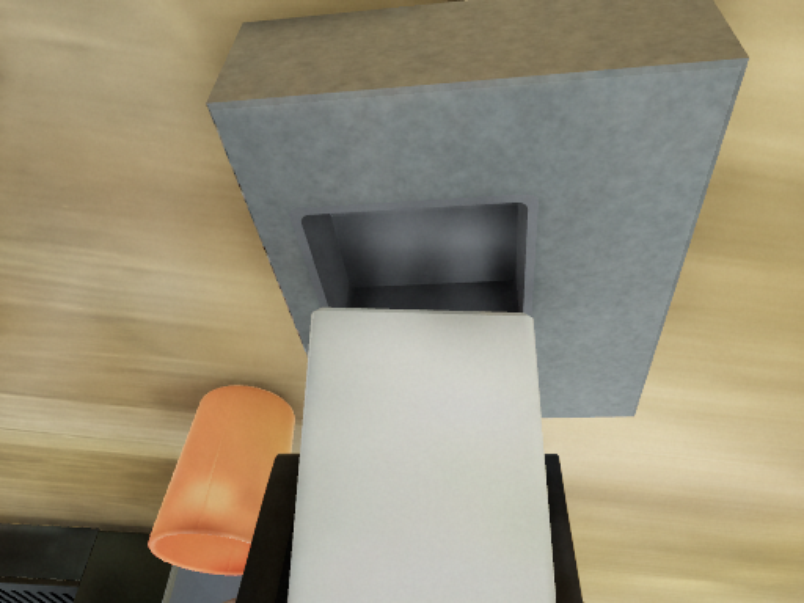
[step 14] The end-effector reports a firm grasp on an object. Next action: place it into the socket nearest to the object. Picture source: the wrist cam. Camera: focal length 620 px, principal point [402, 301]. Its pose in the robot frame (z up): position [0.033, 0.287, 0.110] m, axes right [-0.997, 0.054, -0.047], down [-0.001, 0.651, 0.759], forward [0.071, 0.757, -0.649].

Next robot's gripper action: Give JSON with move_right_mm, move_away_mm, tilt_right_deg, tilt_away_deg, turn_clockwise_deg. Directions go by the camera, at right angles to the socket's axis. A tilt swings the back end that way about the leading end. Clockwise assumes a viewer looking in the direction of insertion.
{"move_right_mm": 0.4, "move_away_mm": 2.3, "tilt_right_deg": -2, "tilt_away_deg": -16, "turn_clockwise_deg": -9}
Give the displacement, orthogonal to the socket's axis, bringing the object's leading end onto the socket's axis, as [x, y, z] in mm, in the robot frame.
[-0.3, 2.3, 0.0]
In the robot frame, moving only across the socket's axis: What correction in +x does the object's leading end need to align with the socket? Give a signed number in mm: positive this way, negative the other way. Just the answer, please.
-0.3
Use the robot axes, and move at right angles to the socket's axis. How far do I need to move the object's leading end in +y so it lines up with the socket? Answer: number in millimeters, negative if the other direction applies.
+2.3
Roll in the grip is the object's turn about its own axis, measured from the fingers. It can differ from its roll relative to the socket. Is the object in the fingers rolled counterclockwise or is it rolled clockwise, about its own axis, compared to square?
Clockwise
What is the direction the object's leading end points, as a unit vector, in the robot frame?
[0.02, -0.27, -0.96]
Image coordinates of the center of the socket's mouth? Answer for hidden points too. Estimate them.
[421, 285]
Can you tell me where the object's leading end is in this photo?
[417, 346]
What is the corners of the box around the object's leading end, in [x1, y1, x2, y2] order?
[311, 304, 534, 378]
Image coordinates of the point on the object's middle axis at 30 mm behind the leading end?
[416, 523]
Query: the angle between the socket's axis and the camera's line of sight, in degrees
48.0°
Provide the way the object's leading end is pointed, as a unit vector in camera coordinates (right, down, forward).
[0.01, -0.91, 0.42]
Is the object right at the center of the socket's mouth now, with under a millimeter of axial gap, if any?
No
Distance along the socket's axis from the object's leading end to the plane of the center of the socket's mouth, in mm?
16.8 mm
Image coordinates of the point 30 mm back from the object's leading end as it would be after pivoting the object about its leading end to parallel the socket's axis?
[411, 510]
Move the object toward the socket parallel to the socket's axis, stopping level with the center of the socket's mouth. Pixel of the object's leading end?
[420, 278]
